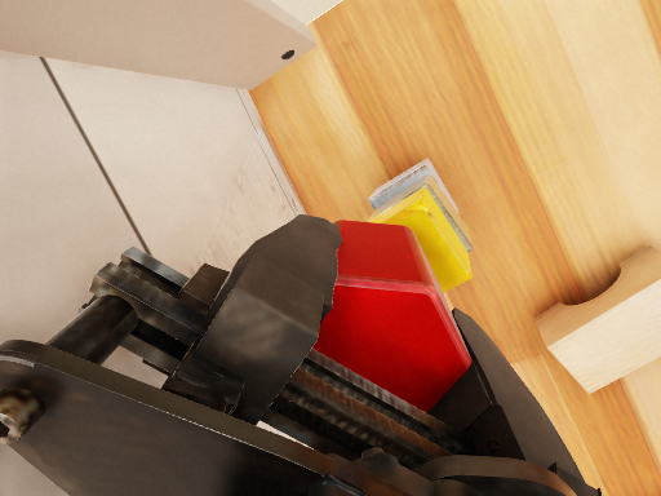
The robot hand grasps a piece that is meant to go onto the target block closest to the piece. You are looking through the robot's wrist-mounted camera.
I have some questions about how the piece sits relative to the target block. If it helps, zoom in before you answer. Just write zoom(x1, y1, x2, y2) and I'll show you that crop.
zoom(220, 136, 580, 496)
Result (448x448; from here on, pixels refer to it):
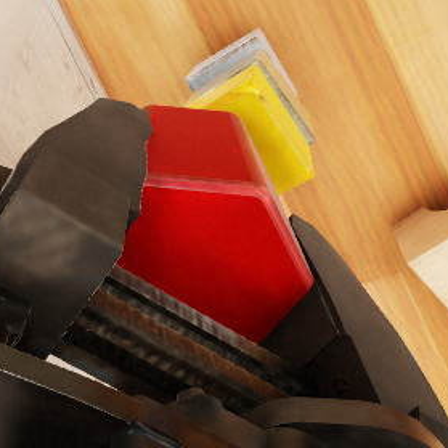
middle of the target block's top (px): [231, 159]
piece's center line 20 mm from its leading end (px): [184, 222]
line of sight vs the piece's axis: 24 deg
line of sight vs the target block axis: 19 deg
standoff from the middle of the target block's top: 8.5 mm
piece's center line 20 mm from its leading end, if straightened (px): [167, 216]
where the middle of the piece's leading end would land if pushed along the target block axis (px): [188, 170]
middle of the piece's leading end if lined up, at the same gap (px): [228, 170]

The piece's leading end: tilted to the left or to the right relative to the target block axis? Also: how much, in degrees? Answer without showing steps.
left, 11 deg

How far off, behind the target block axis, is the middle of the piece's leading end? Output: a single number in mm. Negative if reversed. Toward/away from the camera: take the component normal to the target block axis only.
6.7

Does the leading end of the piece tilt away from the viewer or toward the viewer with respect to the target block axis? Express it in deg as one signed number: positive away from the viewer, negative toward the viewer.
0
